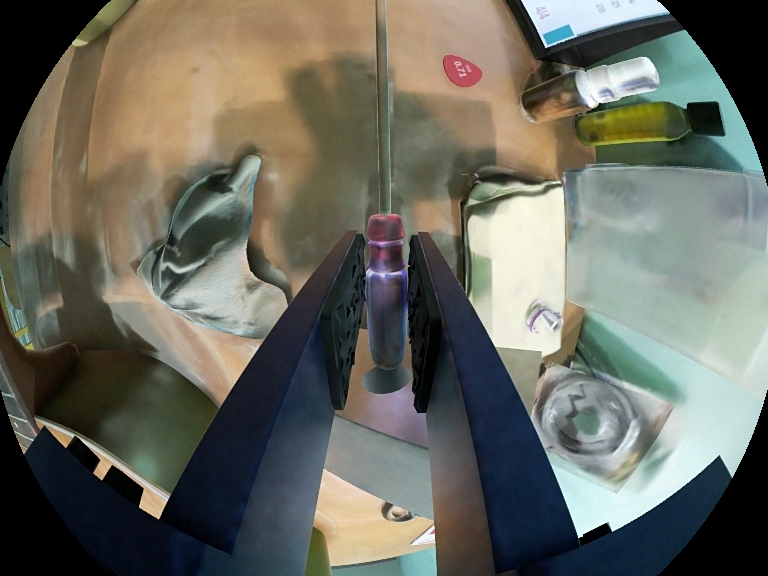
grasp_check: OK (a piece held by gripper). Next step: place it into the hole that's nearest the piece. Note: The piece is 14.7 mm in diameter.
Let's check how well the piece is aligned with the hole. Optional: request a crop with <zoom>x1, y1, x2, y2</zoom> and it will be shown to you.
<zoom>290, 250, 480, 440</zoom>
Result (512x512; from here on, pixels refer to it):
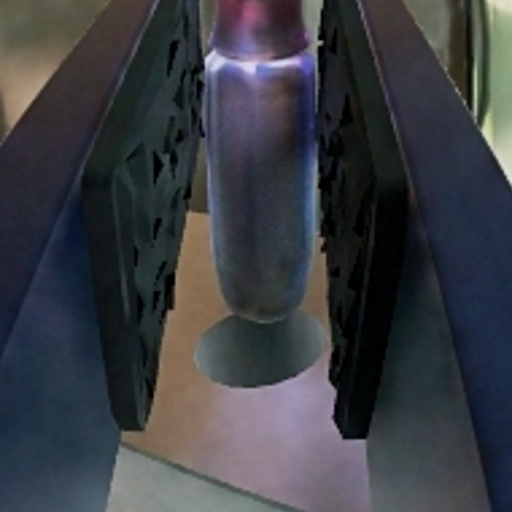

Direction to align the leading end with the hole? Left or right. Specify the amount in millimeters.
1.8 mm left

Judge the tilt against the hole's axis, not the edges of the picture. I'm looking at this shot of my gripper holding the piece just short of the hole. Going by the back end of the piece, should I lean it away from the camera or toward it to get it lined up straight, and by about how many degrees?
Away from the camera, 3.4°

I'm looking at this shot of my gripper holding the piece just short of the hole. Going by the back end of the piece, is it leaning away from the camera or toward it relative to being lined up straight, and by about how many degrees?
Toward the camera, 3.4°

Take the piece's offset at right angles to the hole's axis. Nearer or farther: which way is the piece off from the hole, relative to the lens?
Farther

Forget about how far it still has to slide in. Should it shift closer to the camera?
Yes

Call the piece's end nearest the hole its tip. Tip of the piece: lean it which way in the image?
Right

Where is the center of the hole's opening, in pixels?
(259, 344)

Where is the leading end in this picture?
(263, 302)

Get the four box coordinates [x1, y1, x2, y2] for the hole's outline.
[194, 306, 326, 388]

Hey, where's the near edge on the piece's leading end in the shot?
(269, 327)

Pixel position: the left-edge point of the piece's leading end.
(222, 305)

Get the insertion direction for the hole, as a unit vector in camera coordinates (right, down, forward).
[0.17, 0.94, 0.31]

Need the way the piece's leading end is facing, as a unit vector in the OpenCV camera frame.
[0.02, 0.94, 0.35]

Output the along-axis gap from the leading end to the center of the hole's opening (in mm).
5.9

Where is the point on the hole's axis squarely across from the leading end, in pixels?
(253, 313)
